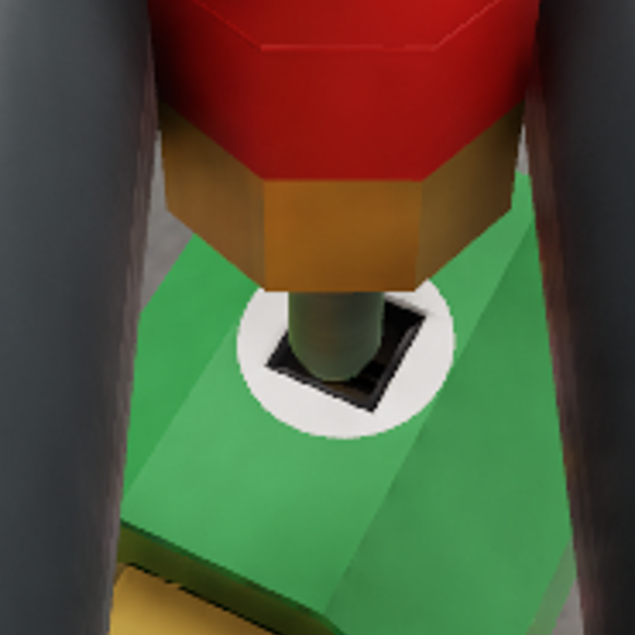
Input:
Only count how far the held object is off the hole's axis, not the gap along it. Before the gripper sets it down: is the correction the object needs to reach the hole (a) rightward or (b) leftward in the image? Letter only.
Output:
a
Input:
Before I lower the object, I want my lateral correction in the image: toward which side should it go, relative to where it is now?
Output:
The right.
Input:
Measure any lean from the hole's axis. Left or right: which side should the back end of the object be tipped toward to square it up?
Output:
Left
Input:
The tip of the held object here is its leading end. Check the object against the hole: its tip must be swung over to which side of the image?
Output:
Right
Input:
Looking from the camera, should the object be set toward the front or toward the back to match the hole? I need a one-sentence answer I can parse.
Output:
It should be set toward the back.
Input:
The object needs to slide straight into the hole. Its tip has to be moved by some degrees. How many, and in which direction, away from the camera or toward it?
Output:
4 degrees, away from the camera.
